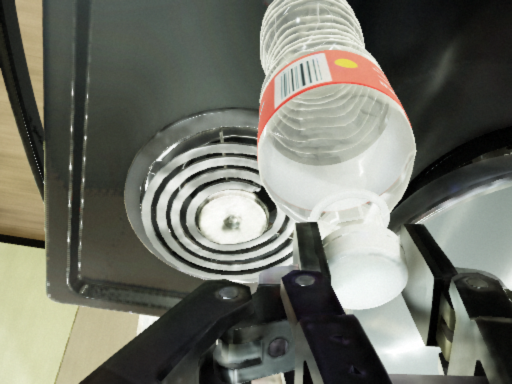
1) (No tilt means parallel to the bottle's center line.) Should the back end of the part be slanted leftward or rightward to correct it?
It should be slanted rightward.
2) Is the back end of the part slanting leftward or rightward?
It slants leftward.
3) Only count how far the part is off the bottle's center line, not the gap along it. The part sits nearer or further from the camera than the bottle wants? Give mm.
Nearer, 6 mm.
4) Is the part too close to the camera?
Yes.
